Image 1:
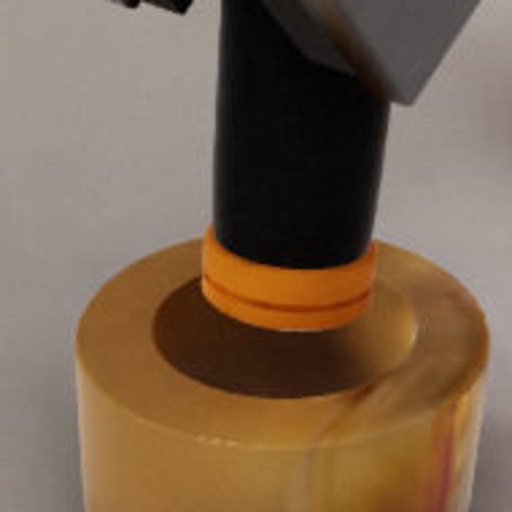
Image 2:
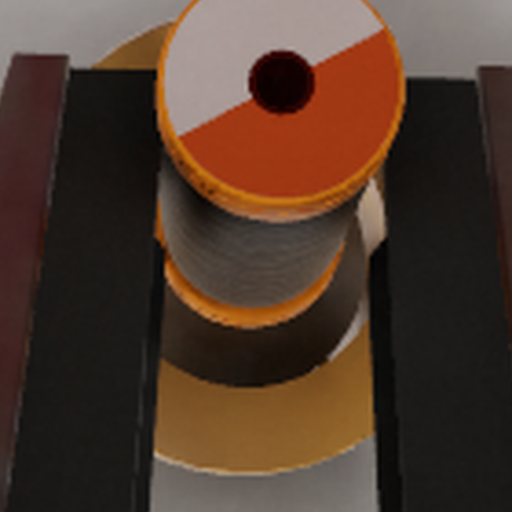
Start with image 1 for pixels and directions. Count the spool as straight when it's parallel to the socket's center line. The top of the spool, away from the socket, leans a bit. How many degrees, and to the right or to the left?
3° to the right

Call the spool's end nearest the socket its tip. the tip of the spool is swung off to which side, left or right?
left

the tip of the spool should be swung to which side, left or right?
right

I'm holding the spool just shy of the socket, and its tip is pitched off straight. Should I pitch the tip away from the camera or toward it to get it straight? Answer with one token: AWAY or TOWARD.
AWAY
